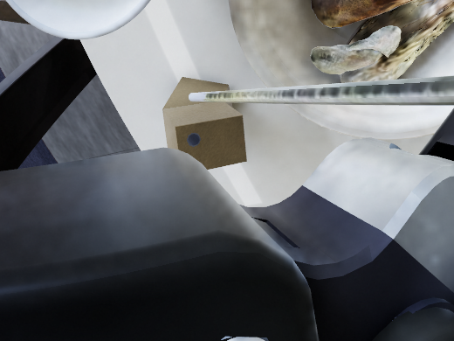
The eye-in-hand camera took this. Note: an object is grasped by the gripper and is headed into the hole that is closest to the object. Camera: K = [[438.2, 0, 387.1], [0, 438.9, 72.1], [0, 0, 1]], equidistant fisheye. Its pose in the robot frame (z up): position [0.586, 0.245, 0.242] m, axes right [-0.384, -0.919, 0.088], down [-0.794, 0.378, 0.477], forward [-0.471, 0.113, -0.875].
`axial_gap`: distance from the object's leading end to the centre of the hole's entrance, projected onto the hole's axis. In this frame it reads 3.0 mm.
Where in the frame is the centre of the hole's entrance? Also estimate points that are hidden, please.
(193, 139)
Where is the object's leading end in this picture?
(192, 97)
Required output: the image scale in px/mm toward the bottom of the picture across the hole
1.8
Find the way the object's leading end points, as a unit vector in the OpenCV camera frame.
[-0.66, 0.05, 0.75]
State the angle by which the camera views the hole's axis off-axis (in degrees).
22°
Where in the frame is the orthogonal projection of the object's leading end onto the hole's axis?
(195, 141)
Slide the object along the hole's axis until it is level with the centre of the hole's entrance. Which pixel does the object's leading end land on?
(191, 96)
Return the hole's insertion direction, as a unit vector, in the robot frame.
[0.00, 0.60, -0.80]
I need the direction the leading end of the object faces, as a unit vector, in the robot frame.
[-0.14, 0.71, -0.69]
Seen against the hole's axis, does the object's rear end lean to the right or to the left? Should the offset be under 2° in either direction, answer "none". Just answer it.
right
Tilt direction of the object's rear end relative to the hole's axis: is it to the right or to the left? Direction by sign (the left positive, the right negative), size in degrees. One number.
-4
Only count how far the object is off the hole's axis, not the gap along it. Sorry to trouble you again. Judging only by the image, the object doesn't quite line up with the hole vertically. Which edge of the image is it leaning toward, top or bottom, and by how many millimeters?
Top, 23 mm
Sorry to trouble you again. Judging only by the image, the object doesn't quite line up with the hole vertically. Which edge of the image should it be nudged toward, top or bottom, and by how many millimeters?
Bottom, 23 mm
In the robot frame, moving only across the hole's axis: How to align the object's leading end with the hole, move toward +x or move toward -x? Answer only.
-x
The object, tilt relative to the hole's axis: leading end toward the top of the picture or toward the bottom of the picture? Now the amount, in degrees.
down, 12°
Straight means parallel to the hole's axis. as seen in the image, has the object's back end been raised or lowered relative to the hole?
it's been raised.
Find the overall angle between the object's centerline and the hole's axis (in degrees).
12°
